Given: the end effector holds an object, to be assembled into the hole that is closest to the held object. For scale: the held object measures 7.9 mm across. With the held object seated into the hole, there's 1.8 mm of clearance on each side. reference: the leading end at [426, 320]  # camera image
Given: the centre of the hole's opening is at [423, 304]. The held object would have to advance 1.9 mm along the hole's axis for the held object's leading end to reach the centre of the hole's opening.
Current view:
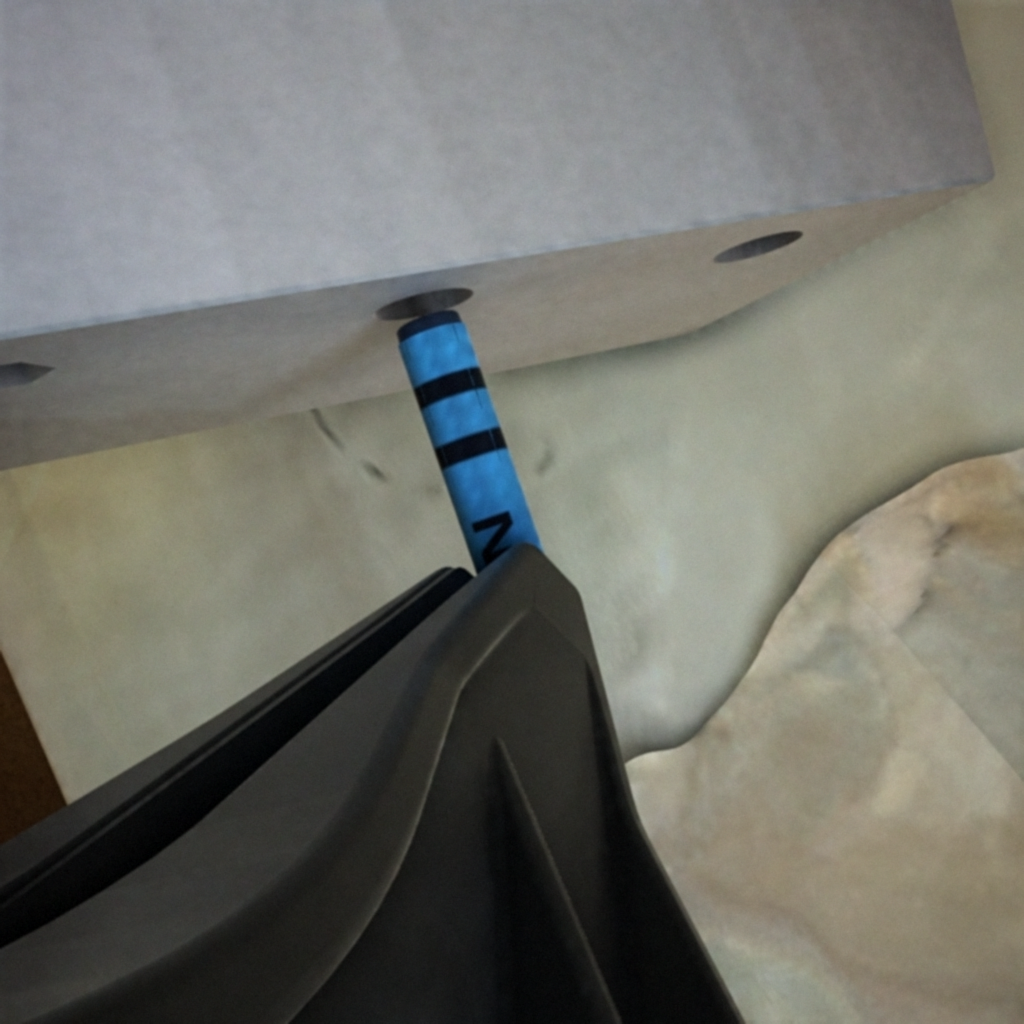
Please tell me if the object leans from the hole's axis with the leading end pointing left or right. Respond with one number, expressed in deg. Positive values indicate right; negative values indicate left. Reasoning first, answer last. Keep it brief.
Leading end at [426, 320]
20 mm back along its center line: [485, 490]
If it were straight, that would be at [469, 494]
The difference has a component of 15.7 px right
At about 8.98 px/mm, that's 15.7 / 8.98 = 1.7 mm
Its rear end leans asin(1.7 / 20) = 5° that way, so its leading end points left
Answer: -5
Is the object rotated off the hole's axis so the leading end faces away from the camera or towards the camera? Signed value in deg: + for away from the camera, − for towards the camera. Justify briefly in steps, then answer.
If it were straight, the object would be seen about 79° from end-on
It's seen about 79° from end-on
Its rear end leans 79 - 79 = 0°
Answer: 0
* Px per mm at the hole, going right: 8.9
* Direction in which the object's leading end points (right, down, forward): [-0.33, -0.94, 0.01]
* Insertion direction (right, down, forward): [-0.24, -0.97, 0.01]
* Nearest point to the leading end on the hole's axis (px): [427, 321]
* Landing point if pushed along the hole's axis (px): [422, 304]
